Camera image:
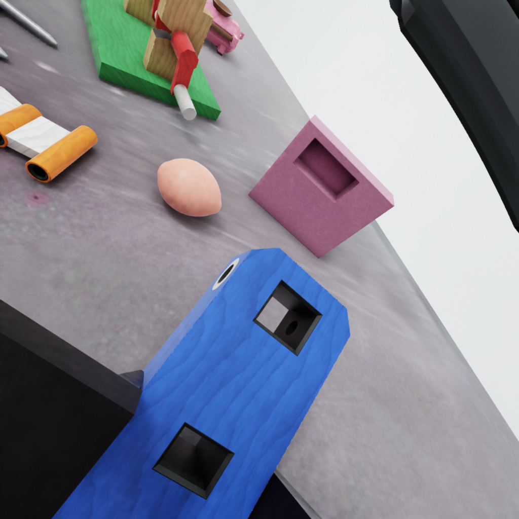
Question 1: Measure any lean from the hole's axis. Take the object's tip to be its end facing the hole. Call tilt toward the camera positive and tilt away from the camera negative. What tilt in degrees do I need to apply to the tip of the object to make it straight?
-29°
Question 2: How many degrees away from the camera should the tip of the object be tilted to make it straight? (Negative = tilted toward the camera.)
29°
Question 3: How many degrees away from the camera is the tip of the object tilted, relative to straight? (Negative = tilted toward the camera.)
-29°
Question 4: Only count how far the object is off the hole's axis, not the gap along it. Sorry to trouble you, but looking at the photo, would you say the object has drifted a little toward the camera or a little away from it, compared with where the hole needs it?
toward
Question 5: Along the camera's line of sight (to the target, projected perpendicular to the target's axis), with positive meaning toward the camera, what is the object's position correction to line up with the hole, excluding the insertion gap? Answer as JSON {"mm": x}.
{"mm": -9.4}
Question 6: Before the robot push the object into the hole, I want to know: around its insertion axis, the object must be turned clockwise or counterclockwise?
Counterclockwise
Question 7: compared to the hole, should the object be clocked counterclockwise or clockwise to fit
counterclockwise
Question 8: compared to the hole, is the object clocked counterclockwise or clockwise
clockwise
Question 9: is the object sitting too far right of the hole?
yes
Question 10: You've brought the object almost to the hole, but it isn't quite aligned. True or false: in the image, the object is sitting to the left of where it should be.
False
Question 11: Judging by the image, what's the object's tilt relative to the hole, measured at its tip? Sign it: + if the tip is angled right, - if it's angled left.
12°
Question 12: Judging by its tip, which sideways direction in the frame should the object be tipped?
Left
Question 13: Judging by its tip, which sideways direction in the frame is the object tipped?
Right
